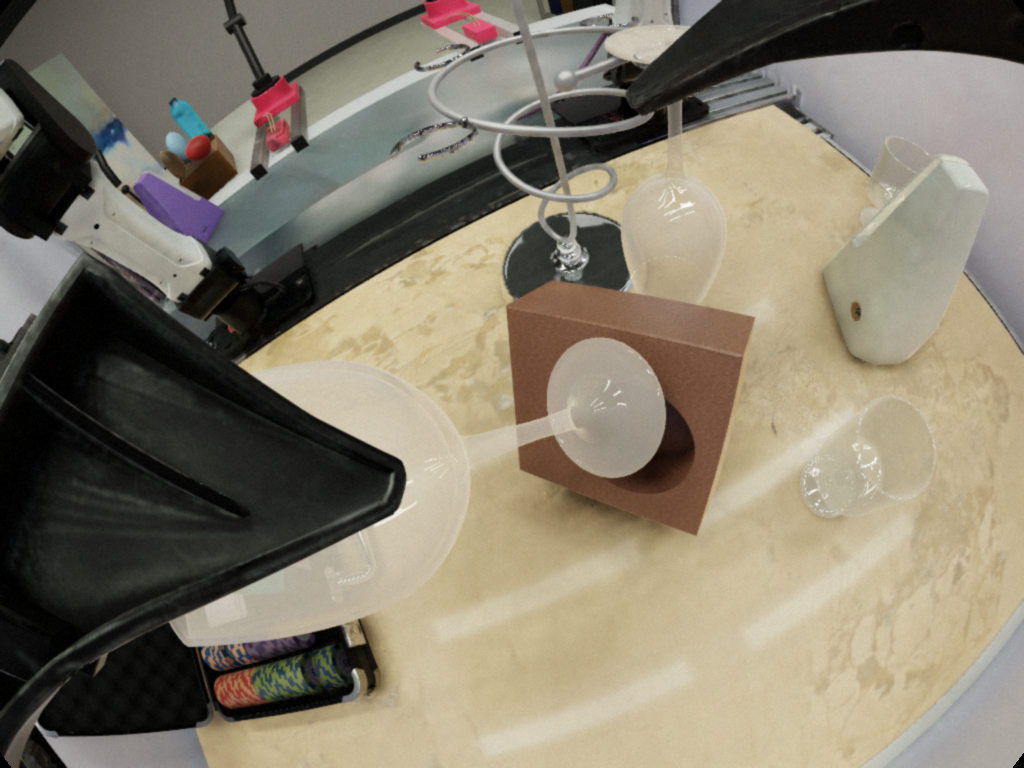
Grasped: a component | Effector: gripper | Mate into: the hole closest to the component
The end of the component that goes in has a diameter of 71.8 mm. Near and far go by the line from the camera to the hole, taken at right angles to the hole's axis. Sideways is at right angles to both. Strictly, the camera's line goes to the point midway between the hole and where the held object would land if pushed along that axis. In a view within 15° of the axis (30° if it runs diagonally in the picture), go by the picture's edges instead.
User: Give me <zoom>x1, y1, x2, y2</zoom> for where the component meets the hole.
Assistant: <zoom>280, 168, 880, 768</zoom>
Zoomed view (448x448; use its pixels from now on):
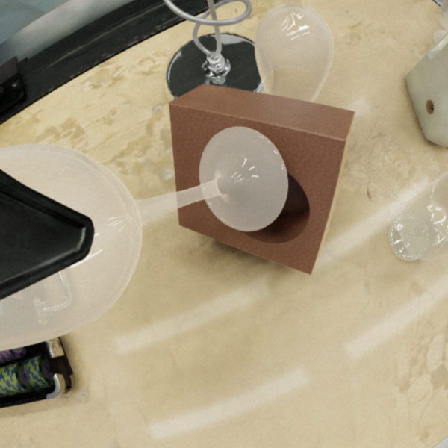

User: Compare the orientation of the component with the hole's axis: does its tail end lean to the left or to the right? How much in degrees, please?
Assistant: 17° left

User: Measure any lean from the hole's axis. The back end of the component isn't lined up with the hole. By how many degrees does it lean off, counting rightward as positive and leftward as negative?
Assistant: -17°

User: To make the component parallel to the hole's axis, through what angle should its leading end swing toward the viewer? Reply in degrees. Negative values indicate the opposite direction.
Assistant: 10

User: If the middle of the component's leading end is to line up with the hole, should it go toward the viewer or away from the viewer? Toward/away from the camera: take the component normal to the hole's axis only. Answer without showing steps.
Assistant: Away

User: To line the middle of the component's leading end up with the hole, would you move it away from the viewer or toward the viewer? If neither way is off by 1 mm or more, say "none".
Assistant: Away
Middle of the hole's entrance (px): (262, 204)
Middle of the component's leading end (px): (241, 179)
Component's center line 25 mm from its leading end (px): (219, 186)
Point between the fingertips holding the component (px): (43, 271)
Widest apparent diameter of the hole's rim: 98 px
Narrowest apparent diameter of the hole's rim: 74 px
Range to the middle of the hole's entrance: 24.9 cm
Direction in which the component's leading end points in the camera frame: [0.72, -0.13, 0.68]
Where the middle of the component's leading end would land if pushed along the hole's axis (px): (251, 168)
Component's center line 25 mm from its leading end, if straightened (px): (224, 199)
